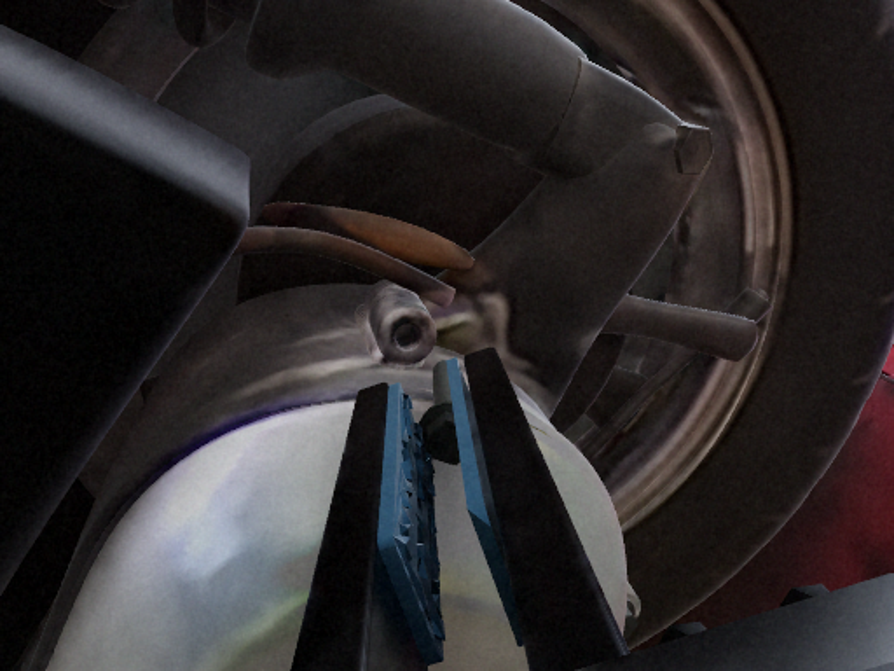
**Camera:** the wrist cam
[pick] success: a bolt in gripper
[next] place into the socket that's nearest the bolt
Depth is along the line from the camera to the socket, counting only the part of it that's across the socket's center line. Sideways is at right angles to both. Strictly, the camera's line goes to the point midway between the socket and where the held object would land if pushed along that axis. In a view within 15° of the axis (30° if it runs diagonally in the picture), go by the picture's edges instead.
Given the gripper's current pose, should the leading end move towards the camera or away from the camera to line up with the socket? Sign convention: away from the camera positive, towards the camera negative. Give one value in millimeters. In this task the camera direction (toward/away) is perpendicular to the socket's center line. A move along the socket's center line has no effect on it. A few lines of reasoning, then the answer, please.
Leading end at [445, 371], socket at [407, 337]
Gap along the axis ≈ 10.9 mm
Pushed straight in, it lands at [436, 353]
Its miss has a component of 27.6 px away from the camera
Scale that way ≈ 3.78 px/mm
Offset = 27.6 / 3.78 = 7.3 mm
Answer: -7.3
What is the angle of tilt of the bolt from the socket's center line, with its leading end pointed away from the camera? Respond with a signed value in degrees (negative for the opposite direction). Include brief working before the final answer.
Leading end at [445, 371]
30 mm back along its center line: [449, 422]
If it were straight, that would be at [476, 431]
The difference has a component of 19.0 px towards the camera
At about 4.47 px/mm, that's 19.0 / 4.47 = 4.3 mm
Its rear end leans asin(4.3 / 30) = 8° that way, so its leading end points away from the camera
Answer: 8
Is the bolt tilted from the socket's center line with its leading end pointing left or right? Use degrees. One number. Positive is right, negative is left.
8
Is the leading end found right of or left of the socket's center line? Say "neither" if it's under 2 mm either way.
Right
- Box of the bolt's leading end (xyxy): [432, 359, 457, 383]
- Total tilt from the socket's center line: 11°
